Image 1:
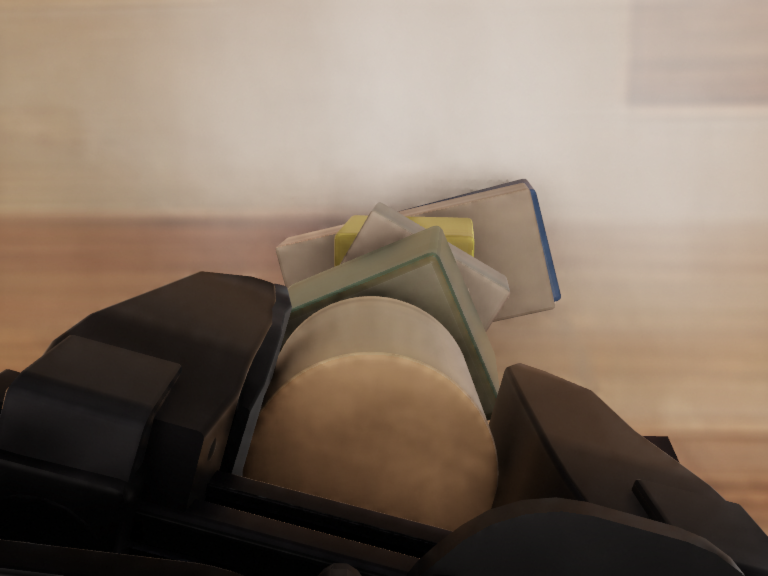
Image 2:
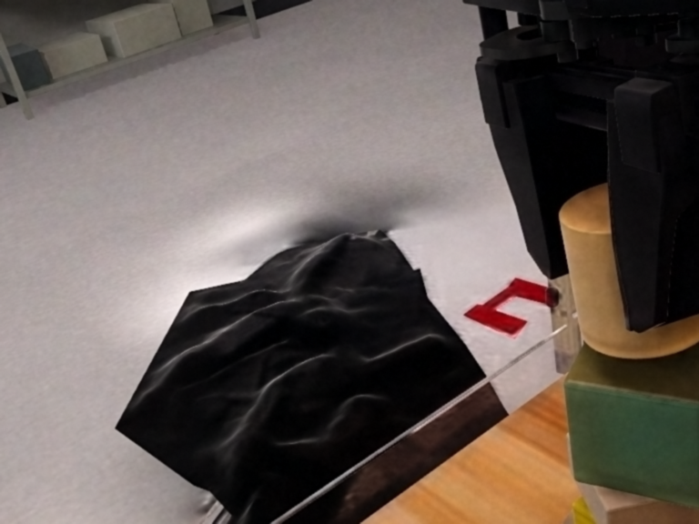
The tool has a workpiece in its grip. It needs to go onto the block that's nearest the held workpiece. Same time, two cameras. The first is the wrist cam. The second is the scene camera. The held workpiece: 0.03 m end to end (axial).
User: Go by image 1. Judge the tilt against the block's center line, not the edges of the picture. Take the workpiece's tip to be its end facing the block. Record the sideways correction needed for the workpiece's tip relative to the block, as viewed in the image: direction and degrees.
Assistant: Right, 5°

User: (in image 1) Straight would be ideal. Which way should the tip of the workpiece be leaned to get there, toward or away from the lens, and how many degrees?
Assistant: Toward the lens, 2°

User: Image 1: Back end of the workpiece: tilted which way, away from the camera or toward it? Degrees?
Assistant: Toward the camera, 2°
